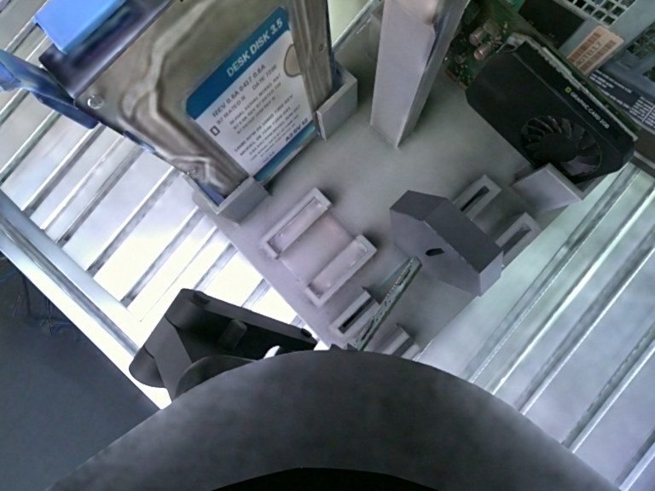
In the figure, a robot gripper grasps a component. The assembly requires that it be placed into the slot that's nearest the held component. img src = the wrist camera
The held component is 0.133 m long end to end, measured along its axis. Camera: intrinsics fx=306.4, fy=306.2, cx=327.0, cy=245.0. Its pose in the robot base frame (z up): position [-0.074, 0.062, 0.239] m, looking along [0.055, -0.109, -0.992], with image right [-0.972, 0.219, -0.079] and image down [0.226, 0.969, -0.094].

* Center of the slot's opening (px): [433, 252]
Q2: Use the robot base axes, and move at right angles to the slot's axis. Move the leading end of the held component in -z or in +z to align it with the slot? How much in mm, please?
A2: +z, 0.2 mm
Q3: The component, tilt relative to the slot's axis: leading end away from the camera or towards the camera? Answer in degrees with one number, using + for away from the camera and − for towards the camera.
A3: -15
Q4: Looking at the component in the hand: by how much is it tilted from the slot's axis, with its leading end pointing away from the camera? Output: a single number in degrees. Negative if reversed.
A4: -15
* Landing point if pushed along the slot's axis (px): [429, 248]
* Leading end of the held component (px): [418, 259]
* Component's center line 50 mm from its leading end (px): [366, 334]
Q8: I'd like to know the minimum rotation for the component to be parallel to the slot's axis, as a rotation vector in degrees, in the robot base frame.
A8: [7, -11, -12]
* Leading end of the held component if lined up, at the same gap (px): [422, 263]
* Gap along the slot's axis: 8.0 mm
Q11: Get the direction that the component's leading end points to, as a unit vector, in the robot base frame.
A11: [-0.70, -0.68, 0.22]
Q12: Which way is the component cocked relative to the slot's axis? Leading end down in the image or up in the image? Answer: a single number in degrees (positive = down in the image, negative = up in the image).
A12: -10
